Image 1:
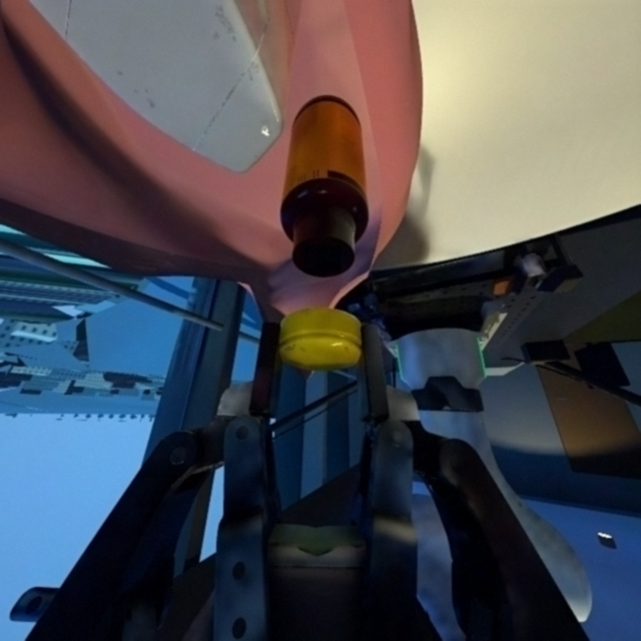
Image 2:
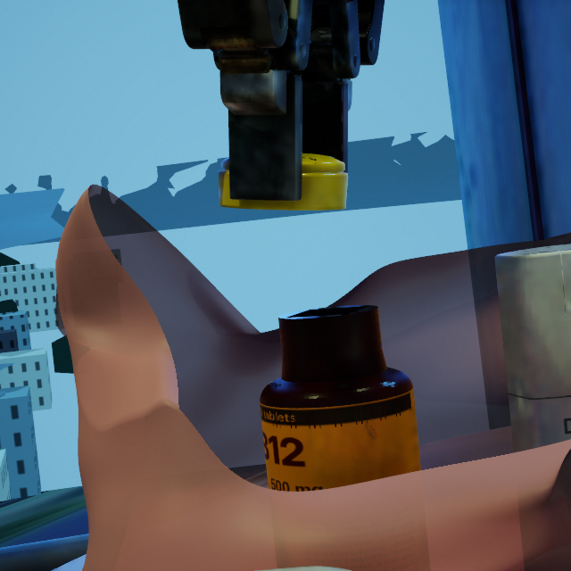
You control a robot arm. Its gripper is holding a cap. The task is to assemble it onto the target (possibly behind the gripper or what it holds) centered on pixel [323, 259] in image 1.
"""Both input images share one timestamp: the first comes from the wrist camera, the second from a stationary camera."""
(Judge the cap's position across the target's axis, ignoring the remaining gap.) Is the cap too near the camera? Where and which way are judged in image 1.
No

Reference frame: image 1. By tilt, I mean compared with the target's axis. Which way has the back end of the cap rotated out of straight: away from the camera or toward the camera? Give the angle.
Toward the camera, 7°
